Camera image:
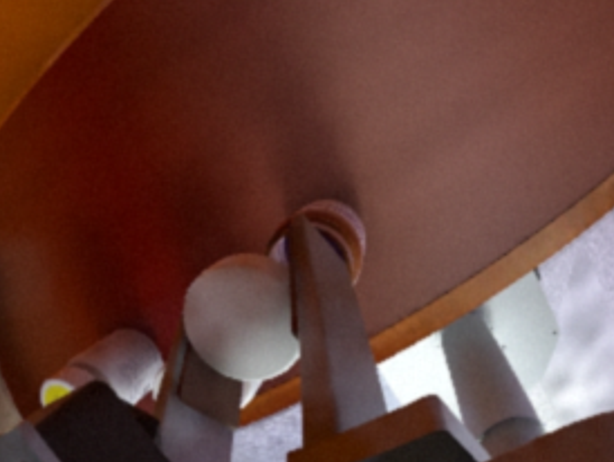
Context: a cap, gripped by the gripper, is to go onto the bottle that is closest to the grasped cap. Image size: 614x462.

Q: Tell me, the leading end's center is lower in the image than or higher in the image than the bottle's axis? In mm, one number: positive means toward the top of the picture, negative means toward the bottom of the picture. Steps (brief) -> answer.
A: Leading end at (252, 312), bottle at (306, 271)
Gap along the axis ≈ 22.9 mm
Pushed straight on, it lands at (270, 290)
Its miss has a component of 21.9 px toward the bottom of the picture
Scale that way ≈ 2.78 px/mm
Offset = 21.9 / 2.78 = 7.9 mm
Answer: -7.9
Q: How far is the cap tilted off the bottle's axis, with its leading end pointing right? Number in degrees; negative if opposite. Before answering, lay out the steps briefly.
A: Leading end at (252, 312)
10 mm back along its center line: (241, 325)
If it were straight, that would be at (242, 324)
The difference has a component of 1.2 px left
At about 3.44 px/mm, that's 1.2 / 3.44 = 0.3 mm
Its tail end leans asin(0.3 / 10) = 2° that way, so its leading end points right
Answer: 2
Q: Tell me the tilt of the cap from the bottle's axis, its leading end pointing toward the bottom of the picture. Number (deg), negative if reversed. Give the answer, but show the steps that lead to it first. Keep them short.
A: Leading end at (252, 312)
10 mm back along its center line: (241, 325)
If it were straight, that would be at (242, 324)
The difference has a component of 1.7 px toward the bottom of the picture
At about 3.28 px/mm, that's 1.7 / 3.28 = 0.5 mm
Its tail end leans asin(0.5 / 10) = 3° that way, so its leading end points toward the top of the picture
Answer: -3
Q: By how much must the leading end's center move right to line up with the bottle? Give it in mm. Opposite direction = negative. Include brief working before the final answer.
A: Leading end at (252, 312), bottle at (306, 271)
Gap along the axis ≈ 22.9 mm
Pushed straight on, it lands at (270, 290)
Its miss has a component of 34.7 px left
Scale that way ≈ 2.85 px/mm
Offset = 34.7 / 2.85 = 12.2 mm
Answer: 12.2
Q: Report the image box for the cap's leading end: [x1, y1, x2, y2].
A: [197, 253, 313, 365]
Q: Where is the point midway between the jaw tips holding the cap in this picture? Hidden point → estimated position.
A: (266, 278)
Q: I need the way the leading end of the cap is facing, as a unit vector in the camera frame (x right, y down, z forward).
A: [0.35, -0.19, 0.92]
